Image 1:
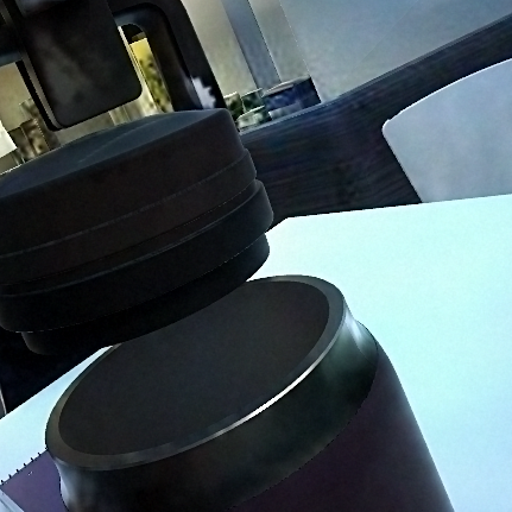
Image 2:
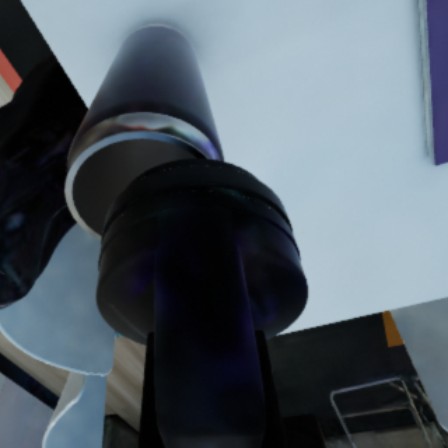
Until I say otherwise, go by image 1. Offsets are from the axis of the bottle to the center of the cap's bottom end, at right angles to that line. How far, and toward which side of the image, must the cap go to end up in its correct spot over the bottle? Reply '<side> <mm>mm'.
right 2.3mm
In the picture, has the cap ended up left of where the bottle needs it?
Yes
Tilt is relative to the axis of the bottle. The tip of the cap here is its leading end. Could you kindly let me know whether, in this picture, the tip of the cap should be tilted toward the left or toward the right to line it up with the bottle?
The tip should be tilted toward the right.
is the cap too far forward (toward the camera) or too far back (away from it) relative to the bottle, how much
too far back, 23.4 mm
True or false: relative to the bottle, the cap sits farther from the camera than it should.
True
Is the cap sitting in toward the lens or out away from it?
out
